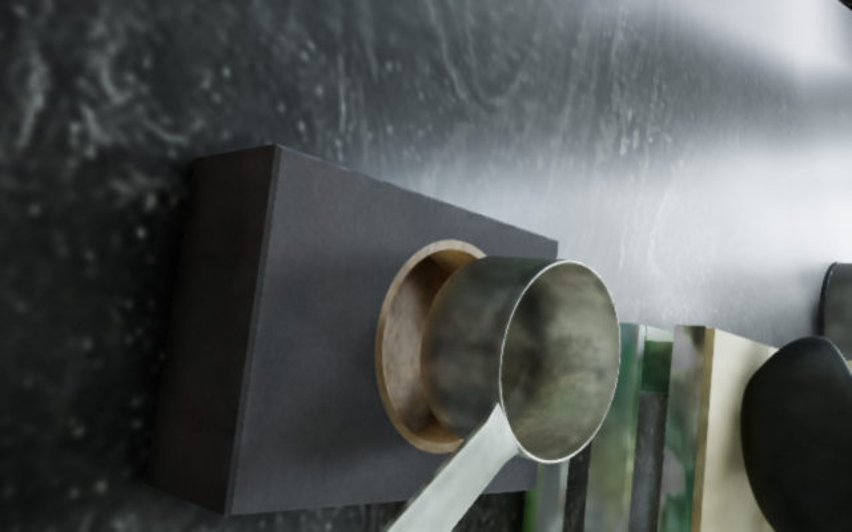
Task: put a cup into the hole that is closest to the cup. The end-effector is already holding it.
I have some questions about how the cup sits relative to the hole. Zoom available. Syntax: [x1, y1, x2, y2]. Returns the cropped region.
[250, 130, 630, 510]
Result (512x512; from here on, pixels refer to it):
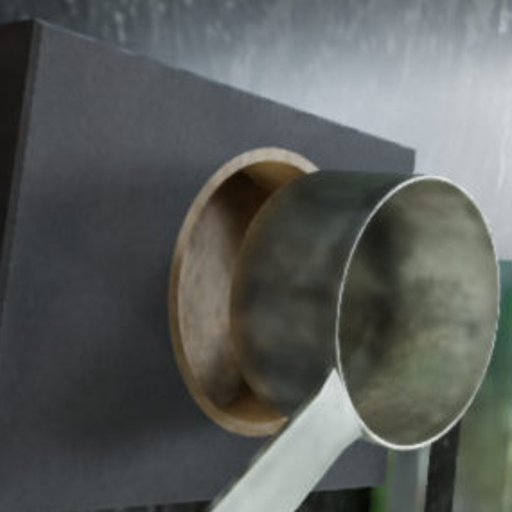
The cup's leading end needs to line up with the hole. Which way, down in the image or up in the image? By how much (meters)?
Down, 0.0003 m
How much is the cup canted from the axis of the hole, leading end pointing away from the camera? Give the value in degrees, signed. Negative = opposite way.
+3
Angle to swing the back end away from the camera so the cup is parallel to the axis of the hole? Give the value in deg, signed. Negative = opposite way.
+3
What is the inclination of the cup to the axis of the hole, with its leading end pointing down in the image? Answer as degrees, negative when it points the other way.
-3
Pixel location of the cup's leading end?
[309, 292]
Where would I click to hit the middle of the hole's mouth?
[272, 291]
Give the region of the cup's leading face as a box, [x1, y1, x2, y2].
[222, 173, 384, 412]
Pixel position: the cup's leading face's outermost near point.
[224, 284]
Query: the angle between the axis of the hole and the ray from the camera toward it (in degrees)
49°
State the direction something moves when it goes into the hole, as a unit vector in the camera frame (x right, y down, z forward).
[-0.73, 0.00, 0.68]
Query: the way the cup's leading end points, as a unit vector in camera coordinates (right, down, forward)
[-0.69, -0.05, 0.72]
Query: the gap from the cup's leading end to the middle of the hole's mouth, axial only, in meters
0.0076 m
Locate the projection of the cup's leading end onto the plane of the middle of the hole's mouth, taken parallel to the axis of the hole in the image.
[275, 289]
